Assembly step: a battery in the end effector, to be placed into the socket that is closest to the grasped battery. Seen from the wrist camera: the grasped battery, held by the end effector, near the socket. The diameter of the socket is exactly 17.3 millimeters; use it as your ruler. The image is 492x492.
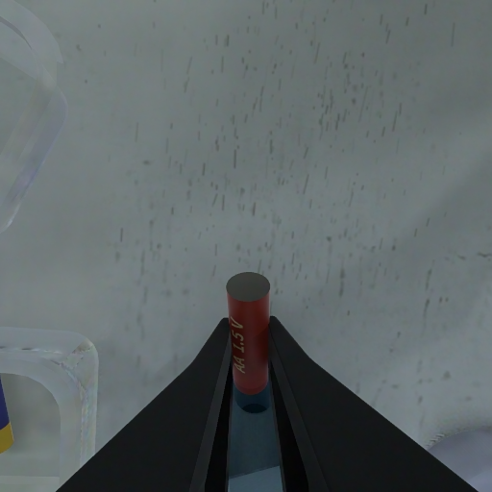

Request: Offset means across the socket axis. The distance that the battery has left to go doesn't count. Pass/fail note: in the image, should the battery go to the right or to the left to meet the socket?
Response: To the right
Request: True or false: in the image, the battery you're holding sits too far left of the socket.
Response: True
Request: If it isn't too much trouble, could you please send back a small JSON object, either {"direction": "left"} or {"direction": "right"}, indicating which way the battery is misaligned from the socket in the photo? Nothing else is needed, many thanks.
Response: {"direction": "left"}
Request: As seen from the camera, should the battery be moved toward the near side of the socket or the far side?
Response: far
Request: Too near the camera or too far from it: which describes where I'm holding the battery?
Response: Too near the camera.
